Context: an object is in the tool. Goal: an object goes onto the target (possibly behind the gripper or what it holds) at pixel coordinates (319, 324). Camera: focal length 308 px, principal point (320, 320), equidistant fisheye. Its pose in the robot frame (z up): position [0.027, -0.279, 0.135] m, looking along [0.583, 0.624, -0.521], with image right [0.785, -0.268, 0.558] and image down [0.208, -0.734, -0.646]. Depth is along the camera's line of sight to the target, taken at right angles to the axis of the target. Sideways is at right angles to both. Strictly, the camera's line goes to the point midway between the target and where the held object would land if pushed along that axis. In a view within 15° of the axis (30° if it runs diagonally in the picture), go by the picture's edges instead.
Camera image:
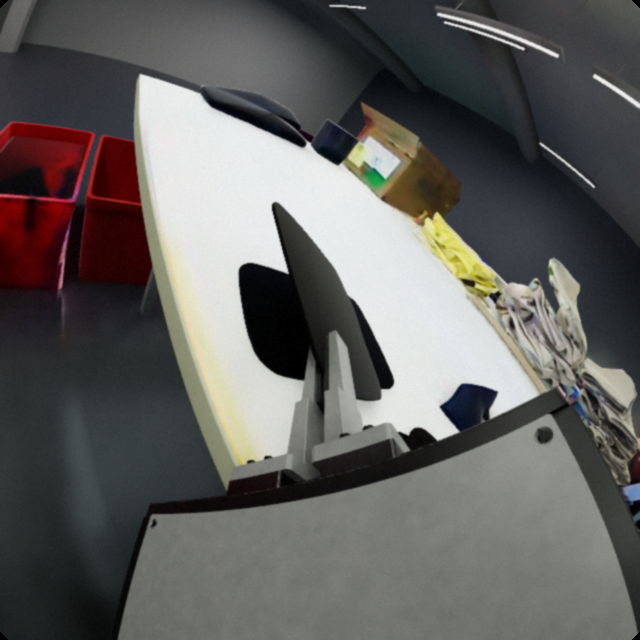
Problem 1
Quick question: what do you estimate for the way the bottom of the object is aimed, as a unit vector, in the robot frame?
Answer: [-0.42, 0.11, -0.90]

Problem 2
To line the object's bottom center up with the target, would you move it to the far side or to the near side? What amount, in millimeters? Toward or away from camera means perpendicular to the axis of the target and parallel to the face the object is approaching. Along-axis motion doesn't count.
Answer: far side, 26.9 mm

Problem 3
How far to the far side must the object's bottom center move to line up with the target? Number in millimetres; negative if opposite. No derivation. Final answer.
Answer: 26.9

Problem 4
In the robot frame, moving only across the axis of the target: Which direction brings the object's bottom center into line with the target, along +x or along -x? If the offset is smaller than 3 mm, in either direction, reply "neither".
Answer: +x

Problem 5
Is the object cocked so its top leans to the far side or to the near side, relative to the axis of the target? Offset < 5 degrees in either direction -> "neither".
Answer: far side

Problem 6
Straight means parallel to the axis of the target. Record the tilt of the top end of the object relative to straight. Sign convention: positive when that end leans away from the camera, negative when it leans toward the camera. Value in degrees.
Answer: 13°

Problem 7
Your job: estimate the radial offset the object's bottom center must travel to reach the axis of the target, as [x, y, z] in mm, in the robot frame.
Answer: [19.3, 18.8, 0.0]

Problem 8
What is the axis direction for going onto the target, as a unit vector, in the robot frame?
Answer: [0.00, 0.00, -1.00]

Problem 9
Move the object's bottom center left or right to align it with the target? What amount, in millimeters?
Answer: right, 1.0 mm

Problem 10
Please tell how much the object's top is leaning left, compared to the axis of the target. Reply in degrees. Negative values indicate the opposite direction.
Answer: -22

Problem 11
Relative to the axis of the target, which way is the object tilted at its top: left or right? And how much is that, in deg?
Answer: right, 22 degrees
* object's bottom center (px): (332, 308)
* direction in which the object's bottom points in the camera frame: [-0.86, 0.42, 0.29]
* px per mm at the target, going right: 1.2
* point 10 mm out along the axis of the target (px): (326, 316)
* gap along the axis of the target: 33.0 mm
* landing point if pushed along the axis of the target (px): (306, 337)
